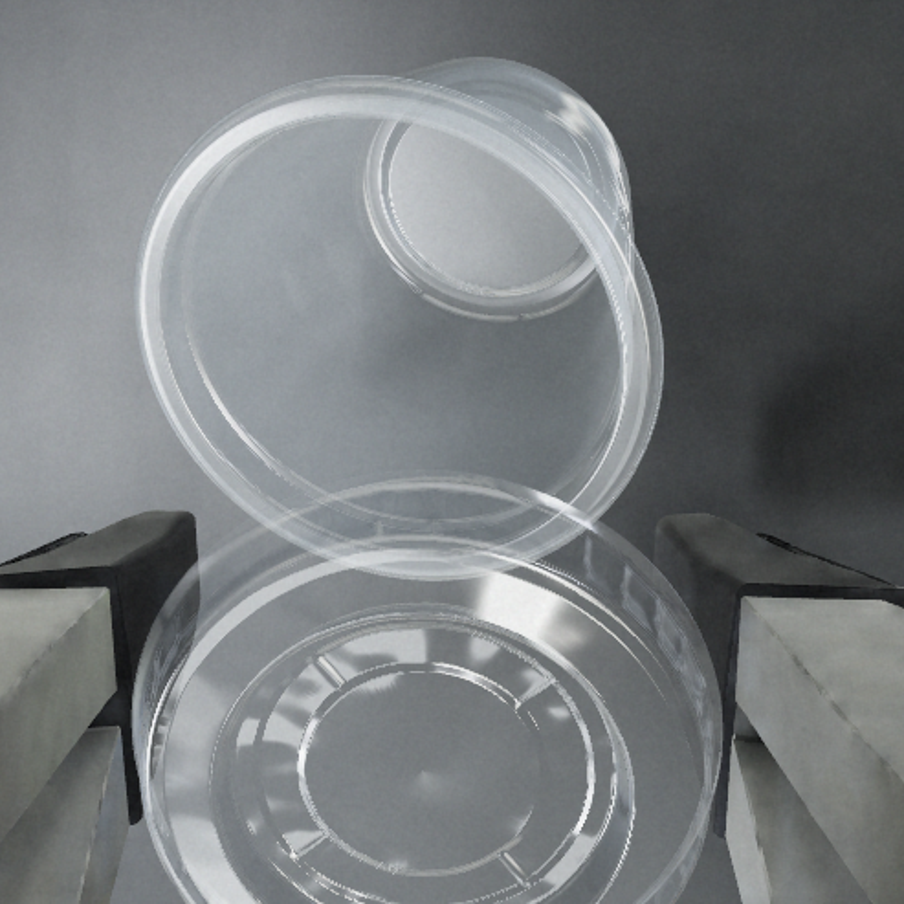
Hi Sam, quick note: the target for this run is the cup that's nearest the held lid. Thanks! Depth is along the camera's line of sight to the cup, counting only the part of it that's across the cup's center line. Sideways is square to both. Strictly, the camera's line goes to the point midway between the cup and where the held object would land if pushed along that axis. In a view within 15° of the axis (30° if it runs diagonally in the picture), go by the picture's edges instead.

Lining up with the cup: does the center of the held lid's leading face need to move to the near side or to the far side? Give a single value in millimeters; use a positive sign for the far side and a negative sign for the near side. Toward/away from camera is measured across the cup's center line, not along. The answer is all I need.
-25.1
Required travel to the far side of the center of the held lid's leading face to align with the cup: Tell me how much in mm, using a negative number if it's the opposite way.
-25.1
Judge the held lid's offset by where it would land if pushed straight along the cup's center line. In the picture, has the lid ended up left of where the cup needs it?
No
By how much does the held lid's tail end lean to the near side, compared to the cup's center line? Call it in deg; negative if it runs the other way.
+10
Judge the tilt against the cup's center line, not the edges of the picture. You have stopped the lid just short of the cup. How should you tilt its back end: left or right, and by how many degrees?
Left, 12°
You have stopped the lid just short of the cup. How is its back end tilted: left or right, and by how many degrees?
Right, 12°
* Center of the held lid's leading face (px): [423, 736]
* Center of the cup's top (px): [380, 346]
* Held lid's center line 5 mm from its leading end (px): [422, 775]
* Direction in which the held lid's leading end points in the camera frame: [0.07, -0.30, 0.95]
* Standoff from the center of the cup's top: 7.9 mm
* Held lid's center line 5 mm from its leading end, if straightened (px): [405, 777]
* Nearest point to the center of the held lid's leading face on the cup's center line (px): [348, 391]
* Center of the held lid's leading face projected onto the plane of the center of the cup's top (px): [449, 677]
